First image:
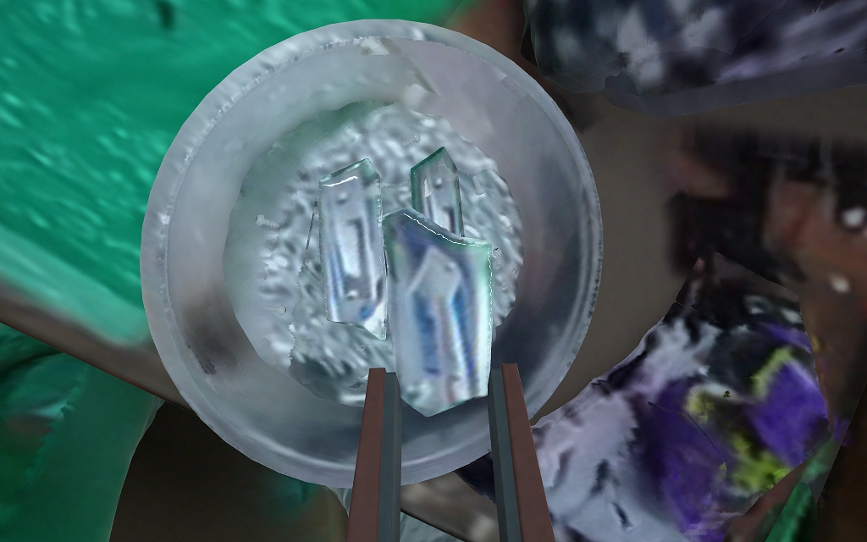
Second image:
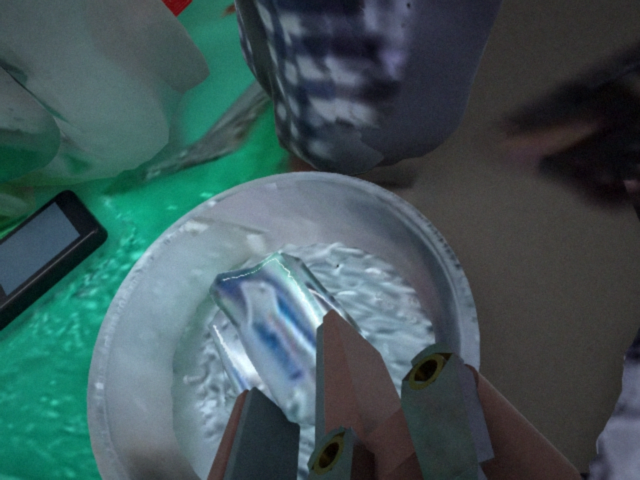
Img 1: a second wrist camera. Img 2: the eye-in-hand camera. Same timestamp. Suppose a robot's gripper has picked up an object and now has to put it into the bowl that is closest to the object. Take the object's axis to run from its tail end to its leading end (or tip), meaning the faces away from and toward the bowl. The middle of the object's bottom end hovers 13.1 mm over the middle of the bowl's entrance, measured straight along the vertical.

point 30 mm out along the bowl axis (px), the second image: [236, 294]
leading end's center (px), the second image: [290, 342]
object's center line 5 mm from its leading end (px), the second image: [281, 339]
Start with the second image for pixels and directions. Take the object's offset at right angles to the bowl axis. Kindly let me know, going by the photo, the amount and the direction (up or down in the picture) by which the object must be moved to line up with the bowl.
Up, 10.5 mm
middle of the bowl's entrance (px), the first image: [408, 273]
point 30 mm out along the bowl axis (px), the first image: [439, 294]
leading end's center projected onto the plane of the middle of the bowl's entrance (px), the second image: [301, 355]
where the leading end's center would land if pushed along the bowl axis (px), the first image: [426, 318]
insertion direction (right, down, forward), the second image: [0.24, 0.52, 0.82]
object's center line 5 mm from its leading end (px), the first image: [440, 336]
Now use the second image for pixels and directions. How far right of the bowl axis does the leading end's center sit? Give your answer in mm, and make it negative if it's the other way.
12.5
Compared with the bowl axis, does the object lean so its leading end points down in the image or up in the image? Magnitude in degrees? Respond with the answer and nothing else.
9.3 deg up
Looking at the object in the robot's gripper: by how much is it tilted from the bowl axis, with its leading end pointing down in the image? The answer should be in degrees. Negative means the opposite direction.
-9.3
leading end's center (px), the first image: [439, 330]
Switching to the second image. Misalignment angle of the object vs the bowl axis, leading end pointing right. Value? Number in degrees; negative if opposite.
14.3
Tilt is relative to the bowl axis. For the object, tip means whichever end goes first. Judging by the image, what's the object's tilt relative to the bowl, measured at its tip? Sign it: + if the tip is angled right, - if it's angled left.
14.3°
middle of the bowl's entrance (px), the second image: [268, 329]
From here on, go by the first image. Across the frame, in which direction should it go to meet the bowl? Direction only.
left
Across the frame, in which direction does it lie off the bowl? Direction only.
right
